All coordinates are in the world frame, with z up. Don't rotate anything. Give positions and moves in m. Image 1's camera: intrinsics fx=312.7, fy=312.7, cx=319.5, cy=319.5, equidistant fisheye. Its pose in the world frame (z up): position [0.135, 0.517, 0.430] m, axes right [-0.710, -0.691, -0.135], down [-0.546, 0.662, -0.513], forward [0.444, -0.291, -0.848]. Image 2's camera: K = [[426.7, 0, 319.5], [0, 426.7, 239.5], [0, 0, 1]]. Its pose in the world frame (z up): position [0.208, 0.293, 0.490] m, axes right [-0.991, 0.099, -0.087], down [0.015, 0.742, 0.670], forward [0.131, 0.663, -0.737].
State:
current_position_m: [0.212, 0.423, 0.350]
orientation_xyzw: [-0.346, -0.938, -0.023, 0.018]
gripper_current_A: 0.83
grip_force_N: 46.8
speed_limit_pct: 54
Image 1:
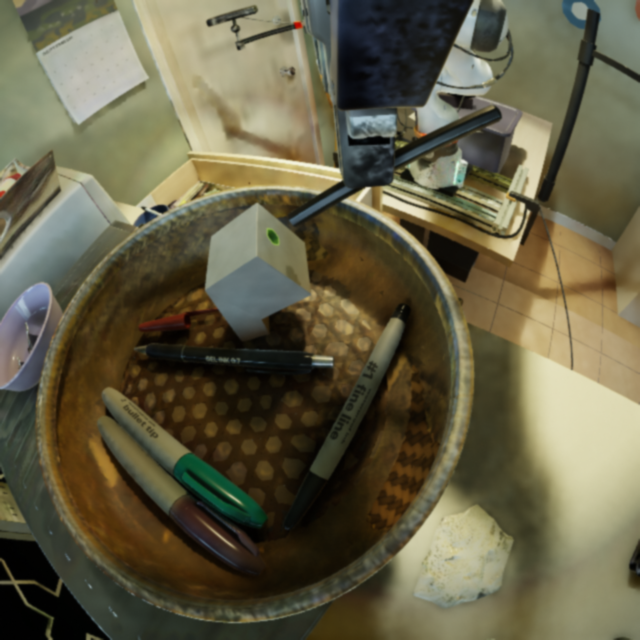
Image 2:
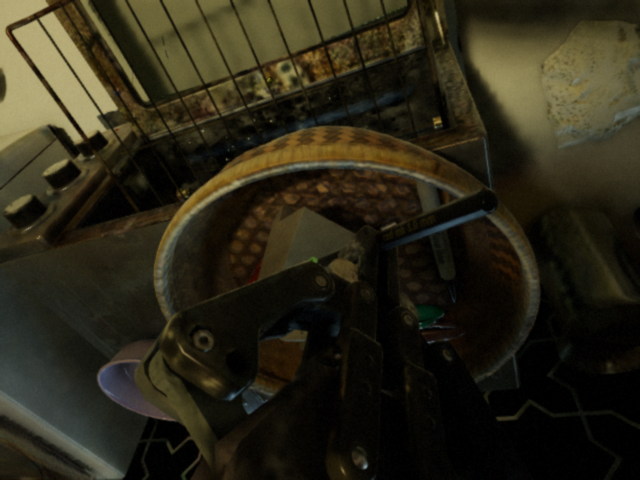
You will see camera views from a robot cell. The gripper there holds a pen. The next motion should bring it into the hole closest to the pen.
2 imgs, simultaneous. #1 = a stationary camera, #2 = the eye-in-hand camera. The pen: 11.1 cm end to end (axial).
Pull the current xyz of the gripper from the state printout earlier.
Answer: [0.212, 0.423, 0.350]
